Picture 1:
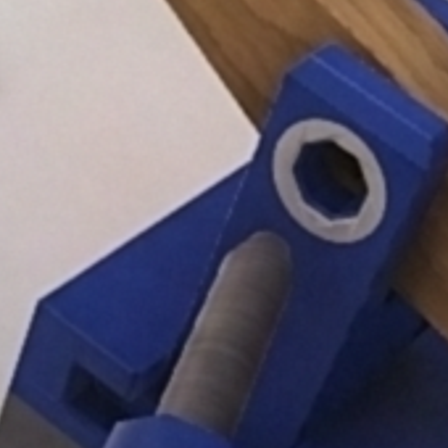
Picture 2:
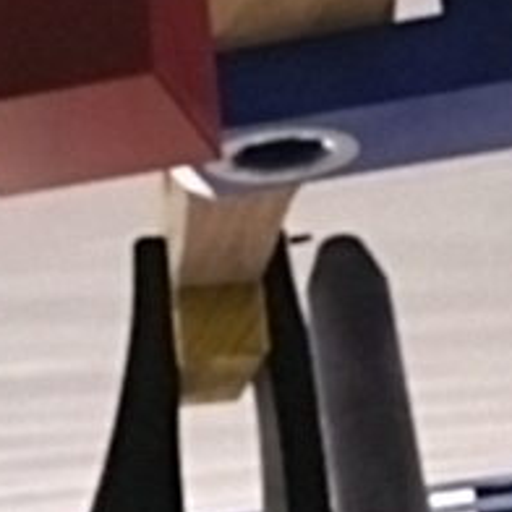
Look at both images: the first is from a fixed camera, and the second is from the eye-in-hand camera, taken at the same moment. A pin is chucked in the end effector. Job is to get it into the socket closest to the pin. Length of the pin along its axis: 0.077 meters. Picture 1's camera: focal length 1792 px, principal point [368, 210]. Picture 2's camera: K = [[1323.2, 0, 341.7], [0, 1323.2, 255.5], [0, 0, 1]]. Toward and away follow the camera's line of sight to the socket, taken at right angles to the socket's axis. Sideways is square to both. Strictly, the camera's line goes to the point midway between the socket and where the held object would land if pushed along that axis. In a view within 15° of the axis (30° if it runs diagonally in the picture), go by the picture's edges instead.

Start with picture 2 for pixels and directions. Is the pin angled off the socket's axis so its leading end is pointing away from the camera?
yes
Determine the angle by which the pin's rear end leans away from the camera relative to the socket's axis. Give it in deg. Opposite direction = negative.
-20.8
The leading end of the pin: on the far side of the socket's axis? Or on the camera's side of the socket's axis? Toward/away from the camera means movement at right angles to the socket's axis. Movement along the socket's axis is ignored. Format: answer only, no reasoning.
camera's side
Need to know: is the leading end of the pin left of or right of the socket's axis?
right
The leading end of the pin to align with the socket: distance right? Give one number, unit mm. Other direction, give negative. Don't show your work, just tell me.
-4
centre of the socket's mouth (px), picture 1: [329, 181]
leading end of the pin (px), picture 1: [270, 246]
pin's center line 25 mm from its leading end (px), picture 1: [204, 401]
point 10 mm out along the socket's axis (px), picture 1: [280, 215]
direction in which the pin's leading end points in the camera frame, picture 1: [0.22, -0.61, 0.76]
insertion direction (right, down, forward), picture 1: [0.51, -0.39, 0.76]
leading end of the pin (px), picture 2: [340, 245]
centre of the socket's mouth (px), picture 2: [281, 156]
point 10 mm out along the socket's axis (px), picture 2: [294, 254]
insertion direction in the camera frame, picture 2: [-0.13, -0.96, 0.25]
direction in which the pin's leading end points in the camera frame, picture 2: [-0.13, -0.81, 0.58]
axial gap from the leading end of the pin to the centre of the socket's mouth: 10 mm
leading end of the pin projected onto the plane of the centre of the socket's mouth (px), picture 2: [326, 147]
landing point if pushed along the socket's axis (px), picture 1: [317, 211]
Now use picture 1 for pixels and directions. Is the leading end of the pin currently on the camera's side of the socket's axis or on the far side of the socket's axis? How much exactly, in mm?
far side, 4 mm
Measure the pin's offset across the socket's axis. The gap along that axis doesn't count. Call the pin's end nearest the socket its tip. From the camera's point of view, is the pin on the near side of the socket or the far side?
The far side.
